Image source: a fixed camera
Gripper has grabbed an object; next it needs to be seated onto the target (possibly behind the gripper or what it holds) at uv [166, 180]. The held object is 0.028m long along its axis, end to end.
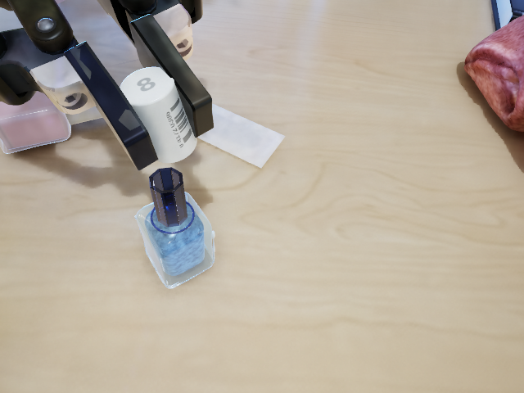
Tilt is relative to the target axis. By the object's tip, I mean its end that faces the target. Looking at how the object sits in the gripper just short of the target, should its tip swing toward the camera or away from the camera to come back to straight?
Its tip should swing 1.7° toward the camera.

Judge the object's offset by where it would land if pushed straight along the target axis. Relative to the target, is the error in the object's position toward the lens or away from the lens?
Away from the lens

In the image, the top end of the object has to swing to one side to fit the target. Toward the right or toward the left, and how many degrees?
Toward the right, 11.6°

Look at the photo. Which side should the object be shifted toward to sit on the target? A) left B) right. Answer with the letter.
A

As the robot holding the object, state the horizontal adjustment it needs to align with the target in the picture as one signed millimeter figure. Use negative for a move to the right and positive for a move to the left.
+4.6 mm

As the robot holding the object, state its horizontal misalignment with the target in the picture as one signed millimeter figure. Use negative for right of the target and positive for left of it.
-4.6 mm
